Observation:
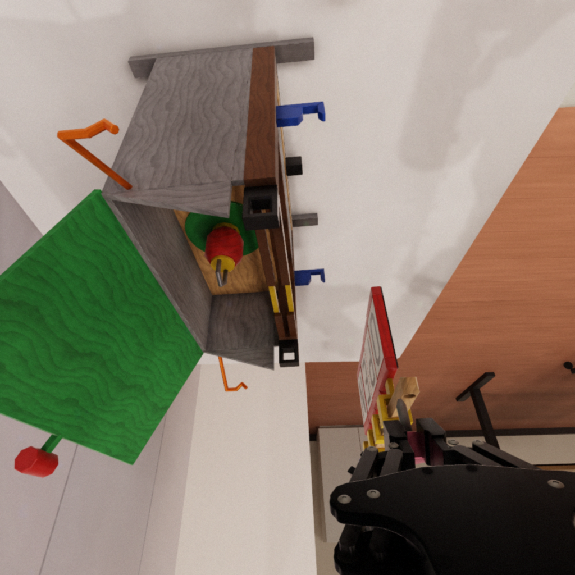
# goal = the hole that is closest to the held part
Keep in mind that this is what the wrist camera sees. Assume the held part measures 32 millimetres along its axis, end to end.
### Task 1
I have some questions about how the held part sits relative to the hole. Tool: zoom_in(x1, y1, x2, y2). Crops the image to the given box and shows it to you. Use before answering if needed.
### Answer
zoom_in(360, 380, 460, 480)
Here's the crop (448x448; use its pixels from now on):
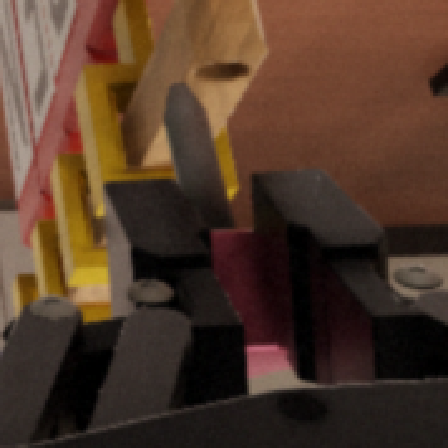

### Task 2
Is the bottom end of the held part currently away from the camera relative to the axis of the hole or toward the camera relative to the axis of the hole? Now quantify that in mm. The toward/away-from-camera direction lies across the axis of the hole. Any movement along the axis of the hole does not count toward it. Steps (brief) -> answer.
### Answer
Leading end at (177, 84), hole at (222, 71)
Gap along the axis ≈ 2.3 mm
Pushed straight in, it lands at (173, 66)
Its miss has a component of 11.7 px toward the camera
Scale that way ≈ 2.52 px/mm
Offset = 11.7 / 2.52 = 4.6 mm
Final answer: toward, 4.6 mm

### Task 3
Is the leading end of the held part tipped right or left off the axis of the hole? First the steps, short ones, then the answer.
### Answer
Leading end at (177, 84)
20 mm back along its center line: (217, 253)
If it were straight, that would be at (212, 256)
The difference has a component of 5.2 px right
At about 8.94 px/mm, that's 5.2 / 8.94 = 0.6 mm
Its tail end leans asin(0.6 / 20) = 2° that way, so its leading end points left
Final answer: left

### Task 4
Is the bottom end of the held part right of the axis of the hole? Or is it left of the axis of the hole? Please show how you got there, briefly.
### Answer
Leading end at (177, 84), hole at (222, 71)
Gap along the axis ≈ 2.3 mm
Pushed straight in, it lands at (173, 66)
Its miss has a component of 46.2 px left
Scale that way ≈ 8.3 px/mm
Offset = 46.2 / 8.3 = 5.6 mm
Final answer: left
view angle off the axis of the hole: 73°
